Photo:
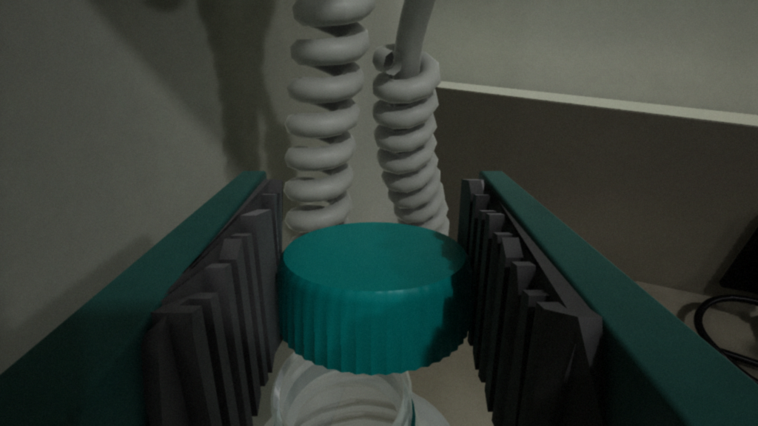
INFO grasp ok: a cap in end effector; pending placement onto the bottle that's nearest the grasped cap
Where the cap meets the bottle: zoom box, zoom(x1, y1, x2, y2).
zoom(110, 16, 520, 426)
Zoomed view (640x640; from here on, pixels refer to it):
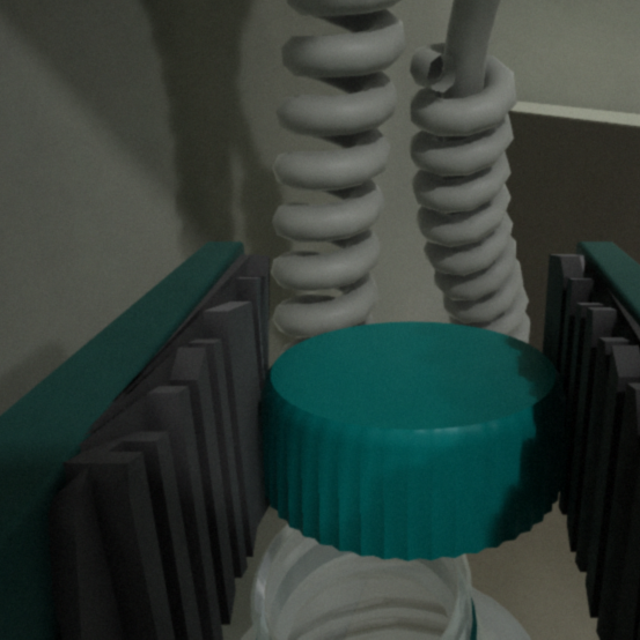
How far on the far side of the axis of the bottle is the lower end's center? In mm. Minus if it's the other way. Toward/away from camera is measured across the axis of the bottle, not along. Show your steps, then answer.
Lower end at [413, 467], bottle at [361, 580]
Gap along the axis ≈ 20.4 mm
Pushed straight on, it lands at [416, 566]
Its miss has a component of 7.3 px to the far side
Scale that way ≈ 7.3 px/mm
Offset = 7.3 / 7.3 = 1.0 mm
So: 1.0
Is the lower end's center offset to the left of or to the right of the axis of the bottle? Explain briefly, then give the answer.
Lower end at [413, 467], bottle at [361, 580]
Gap along the axis ≈ 20.4 mm
Pushed straight on, it lands at [416, 566]
Its miss has a component of 55.8 px right
Scale that way ≈ 7.89 px/mm
Offset = 55.8 / 7.89 = 7.1 mm
So: Right
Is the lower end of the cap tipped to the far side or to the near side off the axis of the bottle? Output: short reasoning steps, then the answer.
If it were straight, the cap would be seen about 38° from end-on
It's seen about 60° from end-on
Its tail end leans 60 - 38 = 22° to the far side, so its lower end points to the near side
So: Near side
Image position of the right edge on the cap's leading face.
[555, 460]
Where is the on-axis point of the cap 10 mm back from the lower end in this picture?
[413, 382]
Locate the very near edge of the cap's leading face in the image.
[433, 560]
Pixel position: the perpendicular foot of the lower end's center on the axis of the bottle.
[348, 481]
